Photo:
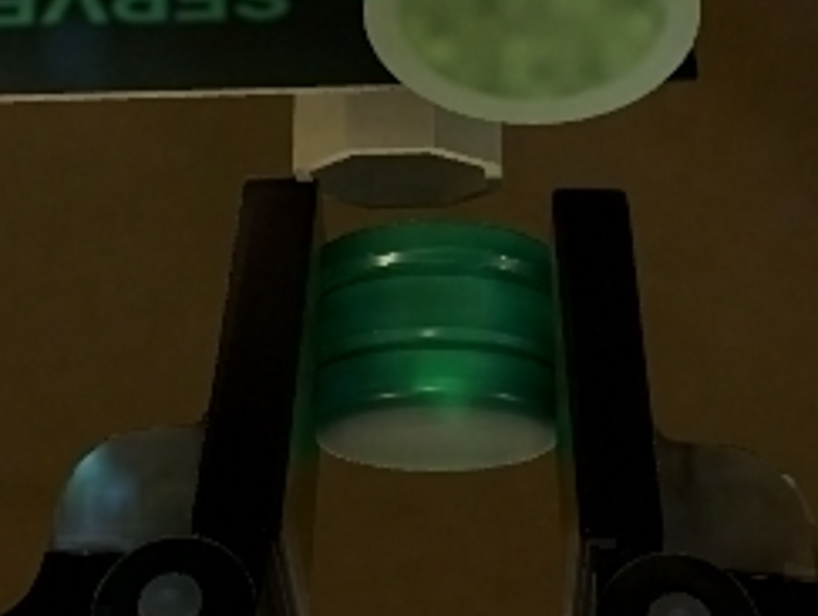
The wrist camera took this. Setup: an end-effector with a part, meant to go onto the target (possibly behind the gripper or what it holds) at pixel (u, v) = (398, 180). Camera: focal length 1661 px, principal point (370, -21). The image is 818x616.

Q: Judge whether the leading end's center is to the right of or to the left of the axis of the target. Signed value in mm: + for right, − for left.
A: 3.5
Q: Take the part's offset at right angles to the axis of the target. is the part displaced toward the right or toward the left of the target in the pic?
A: toward the right
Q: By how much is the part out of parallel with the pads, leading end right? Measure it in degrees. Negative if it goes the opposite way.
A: -1
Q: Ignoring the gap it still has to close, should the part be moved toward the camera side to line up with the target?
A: Yes
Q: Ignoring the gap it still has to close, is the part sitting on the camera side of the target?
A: No
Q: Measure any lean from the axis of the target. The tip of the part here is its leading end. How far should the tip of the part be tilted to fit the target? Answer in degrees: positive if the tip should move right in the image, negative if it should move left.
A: -2°
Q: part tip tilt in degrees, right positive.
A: 2
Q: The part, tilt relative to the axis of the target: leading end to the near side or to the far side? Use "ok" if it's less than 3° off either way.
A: far side
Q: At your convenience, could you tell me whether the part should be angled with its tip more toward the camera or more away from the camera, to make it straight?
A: Toward
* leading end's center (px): (435, 266)
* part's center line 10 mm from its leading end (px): (434, 365)
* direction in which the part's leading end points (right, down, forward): [0.03, -0.85, 0.52]
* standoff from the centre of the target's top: 5.1 mm
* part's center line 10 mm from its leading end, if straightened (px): (437, 368)
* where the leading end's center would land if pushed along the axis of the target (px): (434, 216)
